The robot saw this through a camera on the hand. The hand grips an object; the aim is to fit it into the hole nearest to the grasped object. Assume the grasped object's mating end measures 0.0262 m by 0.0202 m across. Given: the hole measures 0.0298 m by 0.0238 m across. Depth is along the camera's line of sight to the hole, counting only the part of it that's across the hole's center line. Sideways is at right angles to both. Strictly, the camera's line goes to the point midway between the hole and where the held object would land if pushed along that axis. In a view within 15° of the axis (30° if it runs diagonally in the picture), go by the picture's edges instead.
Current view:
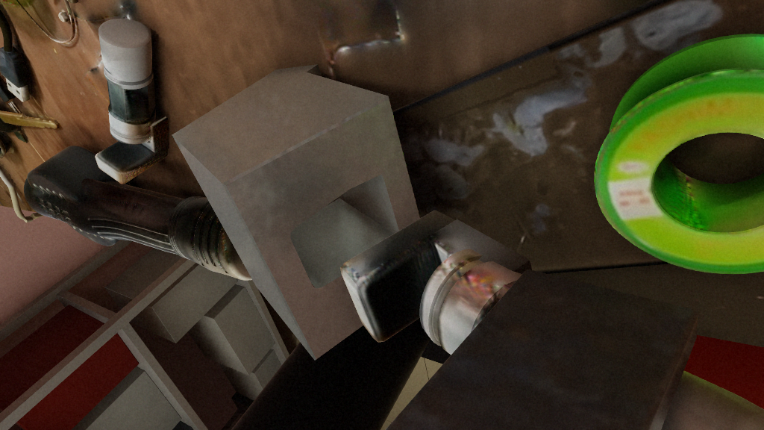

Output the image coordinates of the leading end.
[395, 266]
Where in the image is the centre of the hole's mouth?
[348, 233]
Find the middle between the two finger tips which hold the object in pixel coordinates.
[599, 385]
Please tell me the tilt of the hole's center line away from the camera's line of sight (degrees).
39
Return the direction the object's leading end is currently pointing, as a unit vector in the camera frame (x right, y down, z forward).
[-0.50, -0.30, 0.81]
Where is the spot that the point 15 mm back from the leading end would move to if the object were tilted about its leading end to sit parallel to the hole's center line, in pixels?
[438, 298]
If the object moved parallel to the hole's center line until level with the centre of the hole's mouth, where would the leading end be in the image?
[341, 226]
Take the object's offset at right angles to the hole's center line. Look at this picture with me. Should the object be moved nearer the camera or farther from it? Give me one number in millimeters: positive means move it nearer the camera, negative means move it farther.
-3 mm
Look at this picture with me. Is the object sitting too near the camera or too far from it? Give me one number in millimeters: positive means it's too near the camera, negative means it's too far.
+3 mm
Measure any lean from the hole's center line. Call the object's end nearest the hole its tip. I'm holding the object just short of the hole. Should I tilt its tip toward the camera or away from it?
Toward the camera.
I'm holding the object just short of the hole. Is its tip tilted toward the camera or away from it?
Away from the camera.
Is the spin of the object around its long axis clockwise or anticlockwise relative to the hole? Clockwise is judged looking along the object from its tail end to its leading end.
Clockwise
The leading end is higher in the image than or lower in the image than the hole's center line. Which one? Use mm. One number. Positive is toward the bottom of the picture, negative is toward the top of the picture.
0
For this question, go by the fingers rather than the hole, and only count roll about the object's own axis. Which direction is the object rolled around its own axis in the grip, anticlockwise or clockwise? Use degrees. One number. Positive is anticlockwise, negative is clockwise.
-1
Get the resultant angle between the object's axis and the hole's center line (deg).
6
